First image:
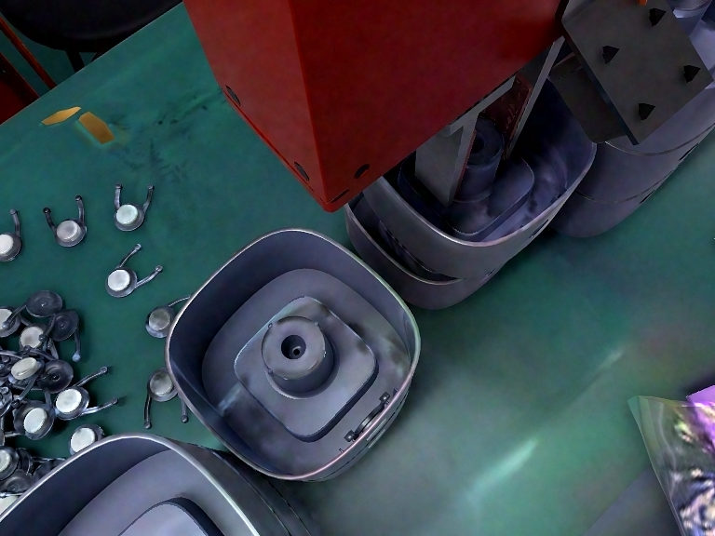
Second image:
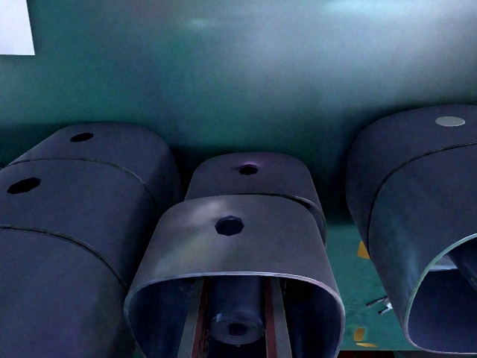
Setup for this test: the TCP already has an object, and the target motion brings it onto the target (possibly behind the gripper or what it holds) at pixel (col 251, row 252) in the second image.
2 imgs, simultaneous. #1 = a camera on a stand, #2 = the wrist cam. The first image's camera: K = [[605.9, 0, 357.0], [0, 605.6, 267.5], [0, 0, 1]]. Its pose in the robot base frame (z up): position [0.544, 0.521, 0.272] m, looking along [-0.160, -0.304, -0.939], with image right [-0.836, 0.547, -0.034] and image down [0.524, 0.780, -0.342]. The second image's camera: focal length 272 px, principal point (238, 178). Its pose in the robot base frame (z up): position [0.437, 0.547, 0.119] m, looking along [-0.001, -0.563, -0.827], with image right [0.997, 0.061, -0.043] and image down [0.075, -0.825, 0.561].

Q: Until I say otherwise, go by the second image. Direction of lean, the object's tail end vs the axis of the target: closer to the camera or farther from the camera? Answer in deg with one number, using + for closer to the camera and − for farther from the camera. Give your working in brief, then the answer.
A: If it were straight, the object would be seen about 50° from end-on
It's seen about 48° from end-on
Its tail end leans 50 - 48 = 2° closer to the camera, so its leading end points farther from the camera
Final answer: 2

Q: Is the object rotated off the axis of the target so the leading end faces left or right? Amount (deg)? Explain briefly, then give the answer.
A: Leading end at (238, 257)
30 mm back along its center line: (236, 311)
If it were straight, that would be at (235, 313)
The difference has a component of 0.9 px right
At about 2.33 px/mm, that's 0.9 / 2.33 = 0.4 mm
Its tail end leans asin(0.4 / 30) = 1° that way, so its leading end points left
Final answer: Left, 1°

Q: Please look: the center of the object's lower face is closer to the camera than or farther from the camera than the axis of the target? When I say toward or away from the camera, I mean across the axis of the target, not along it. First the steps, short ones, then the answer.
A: The second image: leading end at (238, 257), target at (251, 252)
The first image: leading end at (460, 183), target at (439, 191)
Let g be the gap along the axis, d the offset away from the second image's camera, and s the offset to the right in the second image
s ≈ -6.9 mm
In the second image it looks 2.6 mm out along the axis: 0.76 g + 0.65 d + 0.02 s = 2.6
In the first image it looks 8.7 mm across the axis (right is positive): -0.76 d - 0.65 s = 8.7
Solving: g = 8.3 mm, d = -5.5 mm
Final answer: Closer

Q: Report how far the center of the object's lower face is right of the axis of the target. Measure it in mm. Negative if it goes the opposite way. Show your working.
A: Leading end at (238, 257), target at (251, 252)
Gap along the axis ≈ 8.5 mm
Pushed straight on, it lands at (239, 245)
Its miss has a component of 12.5 px left
Scale that way ≈ 1.81 px/mm
Offset = 12.5 / 1.81 = 6.9 mm
Final answer: -6.9
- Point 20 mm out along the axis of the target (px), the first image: (443, 170)
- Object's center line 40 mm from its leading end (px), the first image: (474, 138)
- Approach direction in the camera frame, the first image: [0.03, 0.34, 0.94]
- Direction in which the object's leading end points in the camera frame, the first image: [0.03, 0.31, 0.95]
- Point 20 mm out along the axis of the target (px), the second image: (251, 283)
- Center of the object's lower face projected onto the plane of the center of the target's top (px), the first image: (458, 191)
